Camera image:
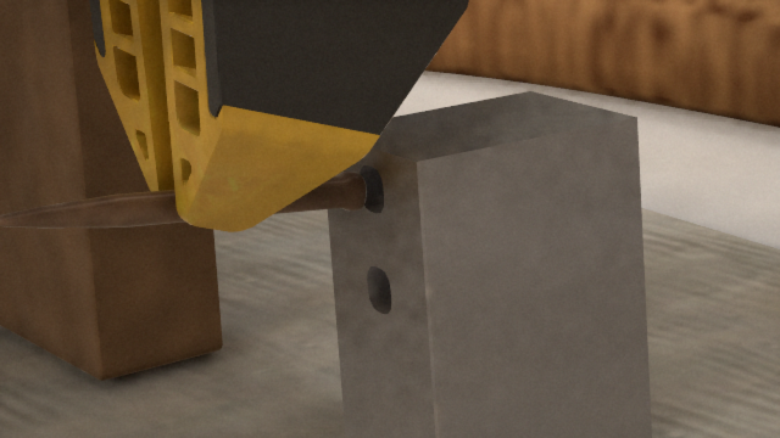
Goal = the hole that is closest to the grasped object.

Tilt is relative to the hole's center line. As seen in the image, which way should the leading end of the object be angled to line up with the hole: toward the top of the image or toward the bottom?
top

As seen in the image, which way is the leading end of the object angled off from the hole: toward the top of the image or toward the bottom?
bottom

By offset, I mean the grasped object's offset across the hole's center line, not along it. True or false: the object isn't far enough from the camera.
False
